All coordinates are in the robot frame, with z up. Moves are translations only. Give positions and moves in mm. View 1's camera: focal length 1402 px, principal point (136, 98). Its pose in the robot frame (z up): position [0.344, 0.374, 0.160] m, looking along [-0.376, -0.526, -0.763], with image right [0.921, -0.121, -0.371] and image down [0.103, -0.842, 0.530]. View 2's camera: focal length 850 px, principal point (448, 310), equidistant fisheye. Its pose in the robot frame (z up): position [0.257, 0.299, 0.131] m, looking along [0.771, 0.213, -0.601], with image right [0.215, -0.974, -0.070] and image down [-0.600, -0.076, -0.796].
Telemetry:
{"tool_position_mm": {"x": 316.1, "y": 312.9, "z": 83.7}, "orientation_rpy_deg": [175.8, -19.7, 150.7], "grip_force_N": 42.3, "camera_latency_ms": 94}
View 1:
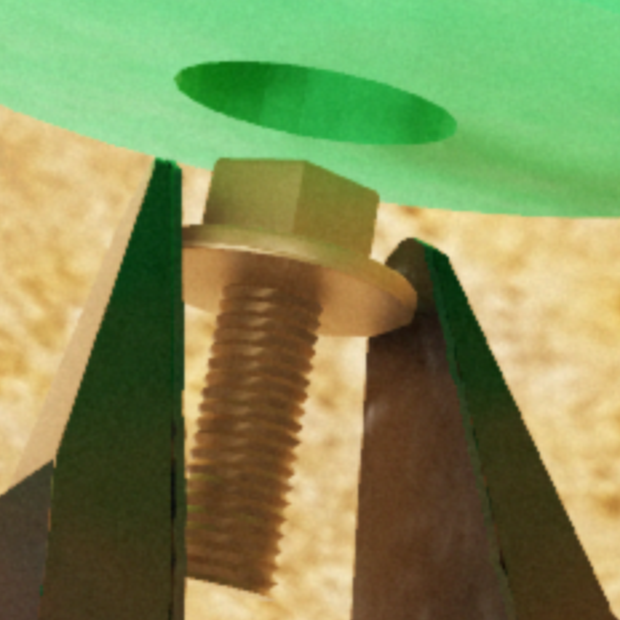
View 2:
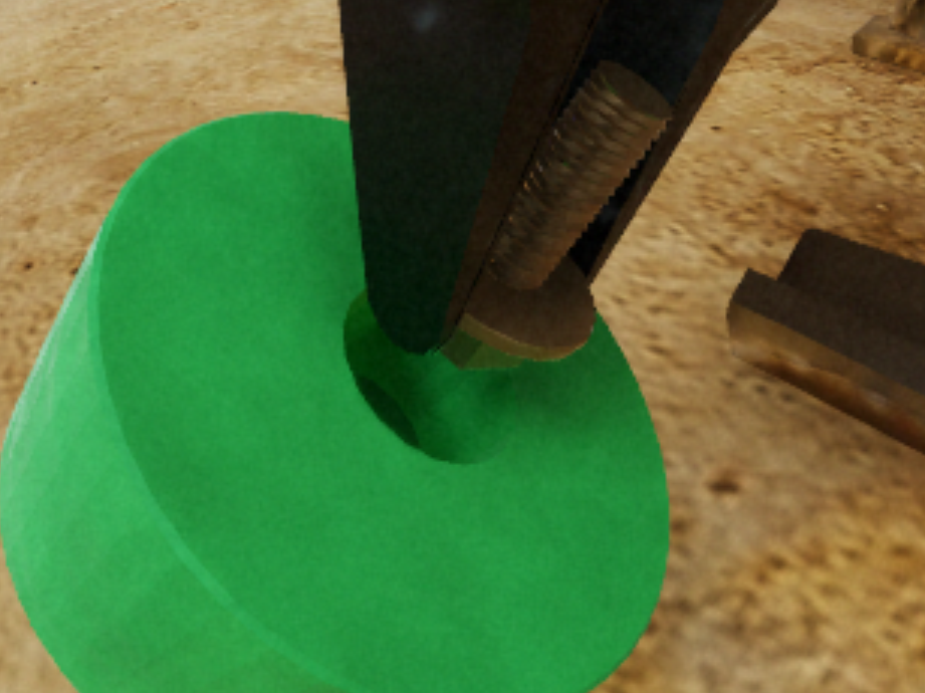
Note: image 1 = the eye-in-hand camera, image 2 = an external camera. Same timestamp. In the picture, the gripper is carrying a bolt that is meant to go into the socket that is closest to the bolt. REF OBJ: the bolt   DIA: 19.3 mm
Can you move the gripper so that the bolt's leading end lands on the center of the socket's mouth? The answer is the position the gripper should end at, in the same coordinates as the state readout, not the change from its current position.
{"x": 316.1, "y": 315.9, "z": 77.6}
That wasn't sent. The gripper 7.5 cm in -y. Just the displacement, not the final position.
{"x": 0.0, "y": -75.0, "z": 0.0}
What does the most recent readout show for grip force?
42.3 N
